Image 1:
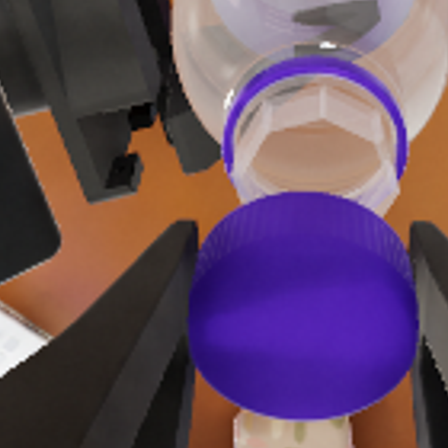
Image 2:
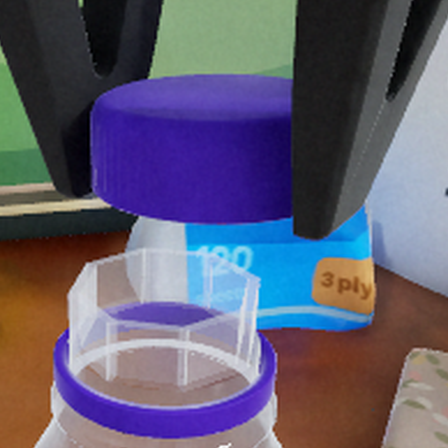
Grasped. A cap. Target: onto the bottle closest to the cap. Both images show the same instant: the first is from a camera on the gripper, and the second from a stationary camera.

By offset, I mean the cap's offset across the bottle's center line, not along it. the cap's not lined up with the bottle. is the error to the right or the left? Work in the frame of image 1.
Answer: to the left

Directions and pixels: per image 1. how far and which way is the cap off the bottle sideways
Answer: 1.7 mm left

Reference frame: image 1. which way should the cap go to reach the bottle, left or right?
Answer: right

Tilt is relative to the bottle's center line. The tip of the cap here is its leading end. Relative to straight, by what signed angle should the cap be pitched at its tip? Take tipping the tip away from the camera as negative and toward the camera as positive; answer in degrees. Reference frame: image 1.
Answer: -3°

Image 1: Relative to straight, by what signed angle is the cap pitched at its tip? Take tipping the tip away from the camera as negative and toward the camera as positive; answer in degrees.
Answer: +3°

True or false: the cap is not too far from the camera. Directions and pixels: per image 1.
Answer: False
